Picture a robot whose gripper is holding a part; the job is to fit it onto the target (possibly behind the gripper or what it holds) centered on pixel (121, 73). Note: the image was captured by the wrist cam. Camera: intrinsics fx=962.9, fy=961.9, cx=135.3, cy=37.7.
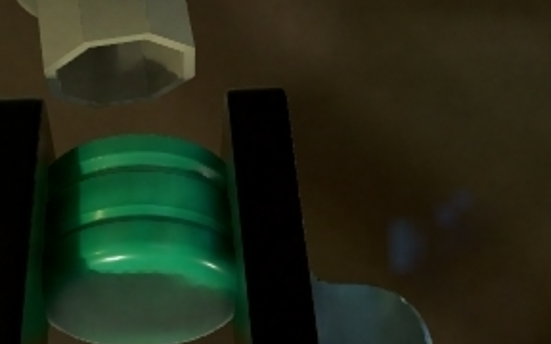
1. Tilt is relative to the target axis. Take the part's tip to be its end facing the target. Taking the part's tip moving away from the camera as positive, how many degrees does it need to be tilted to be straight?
-13°

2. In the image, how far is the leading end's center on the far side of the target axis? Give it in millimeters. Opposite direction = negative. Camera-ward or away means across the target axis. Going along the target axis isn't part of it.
9

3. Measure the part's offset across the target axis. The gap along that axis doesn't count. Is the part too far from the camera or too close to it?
Too far from the camera, by 9 mm.

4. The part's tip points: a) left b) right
b

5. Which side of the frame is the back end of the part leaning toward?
Left
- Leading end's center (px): (137, 189)
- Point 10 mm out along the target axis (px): (132, 144)
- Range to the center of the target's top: 12.3 cm
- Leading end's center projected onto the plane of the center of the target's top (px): (124, 104)
